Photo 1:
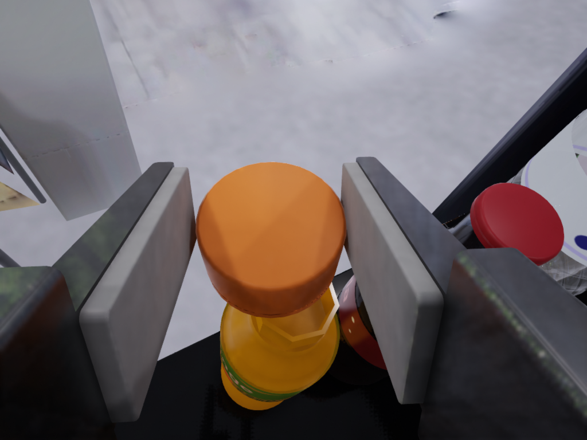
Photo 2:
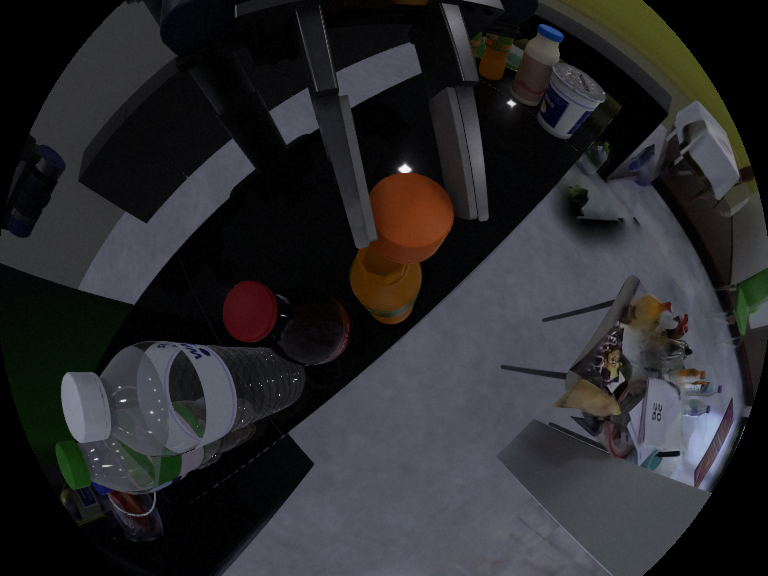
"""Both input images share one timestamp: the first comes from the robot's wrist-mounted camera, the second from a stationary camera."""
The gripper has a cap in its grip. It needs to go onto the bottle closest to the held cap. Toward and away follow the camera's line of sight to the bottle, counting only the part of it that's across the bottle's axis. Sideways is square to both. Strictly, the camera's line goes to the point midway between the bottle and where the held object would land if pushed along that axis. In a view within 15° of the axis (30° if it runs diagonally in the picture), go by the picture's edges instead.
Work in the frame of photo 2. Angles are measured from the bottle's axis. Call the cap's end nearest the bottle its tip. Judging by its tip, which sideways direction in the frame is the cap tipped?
Left
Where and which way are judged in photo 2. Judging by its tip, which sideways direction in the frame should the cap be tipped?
Right
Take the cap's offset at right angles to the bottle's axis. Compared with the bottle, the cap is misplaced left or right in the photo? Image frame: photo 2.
Right
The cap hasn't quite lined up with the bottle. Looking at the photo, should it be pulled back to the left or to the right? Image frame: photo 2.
It should be pulled back to the left.
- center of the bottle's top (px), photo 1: x=297, y=298
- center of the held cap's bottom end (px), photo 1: x=272, y=254
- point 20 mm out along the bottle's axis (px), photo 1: x=310, y=275
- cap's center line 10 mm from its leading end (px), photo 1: x=272, y=235
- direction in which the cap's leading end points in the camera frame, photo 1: [-0.04, 0.51, 0.86]
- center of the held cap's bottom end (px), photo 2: x=405, y=227
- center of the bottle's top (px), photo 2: x=381, y=254
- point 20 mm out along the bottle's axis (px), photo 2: x=379, y=239
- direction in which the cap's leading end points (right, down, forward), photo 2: [-0.06, 0.22, 0.97]
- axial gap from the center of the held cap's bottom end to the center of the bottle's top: 29 mm
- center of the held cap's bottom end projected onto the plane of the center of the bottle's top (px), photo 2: x=404, y=251
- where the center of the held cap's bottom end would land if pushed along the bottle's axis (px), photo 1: x=261, y=292
